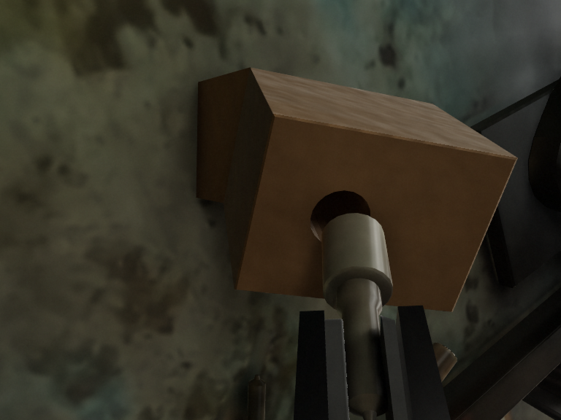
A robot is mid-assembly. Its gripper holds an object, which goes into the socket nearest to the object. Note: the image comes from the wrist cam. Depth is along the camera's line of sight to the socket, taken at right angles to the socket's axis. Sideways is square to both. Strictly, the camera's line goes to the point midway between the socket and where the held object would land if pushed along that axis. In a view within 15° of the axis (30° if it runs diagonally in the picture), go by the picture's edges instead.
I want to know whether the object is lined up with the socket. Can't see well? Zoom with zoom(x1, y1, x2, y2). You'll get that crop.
zoom(210, 100, 530, 420)
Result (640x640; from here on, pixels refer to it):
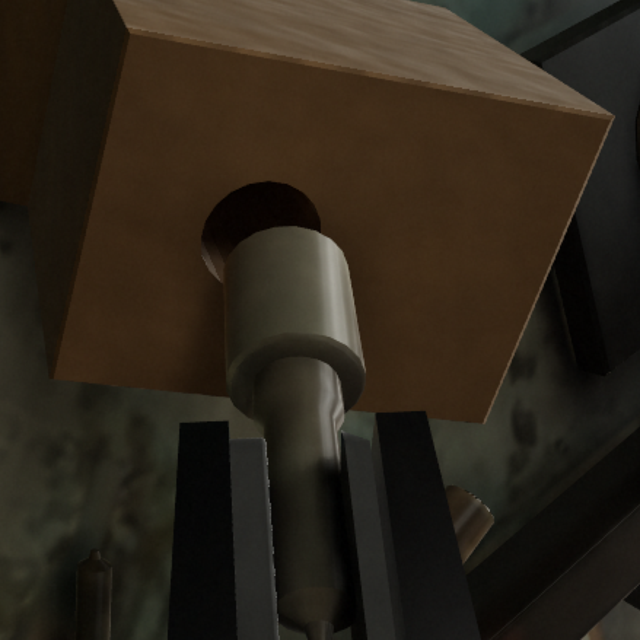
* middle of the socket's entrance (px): [261, 237]
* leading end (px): [284, 272]
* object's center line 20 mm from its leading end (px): [297, 406]
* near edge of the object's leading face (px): [258, 228]
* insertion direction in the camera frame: [-0.15, -0.43, 0.89]
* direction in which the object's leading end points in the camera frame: [0.04, -0.61, 0.79]
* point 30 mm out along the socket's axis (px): [340, 380]
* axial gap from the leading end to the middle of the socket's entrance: 8.6 mm
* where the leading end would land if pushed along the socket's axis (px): [265, 238]
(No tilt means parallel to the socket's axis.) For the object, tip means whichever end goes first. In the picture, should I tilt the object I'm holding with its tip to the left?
Yes
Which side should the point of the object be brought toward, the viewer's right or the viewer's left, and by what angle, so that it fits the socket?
The viewer's left, 15°
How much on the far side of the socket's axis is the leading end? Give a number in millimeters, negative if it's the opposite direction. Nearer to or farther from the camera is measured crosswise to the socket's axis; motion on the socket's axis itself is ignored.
0.3
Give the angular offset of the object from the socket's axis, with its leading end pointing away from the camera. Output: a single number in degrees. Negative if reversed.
-6
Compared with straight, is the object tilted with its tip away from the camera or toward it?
It's tilted with its tip toward the camera.
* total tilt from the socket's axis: 16°
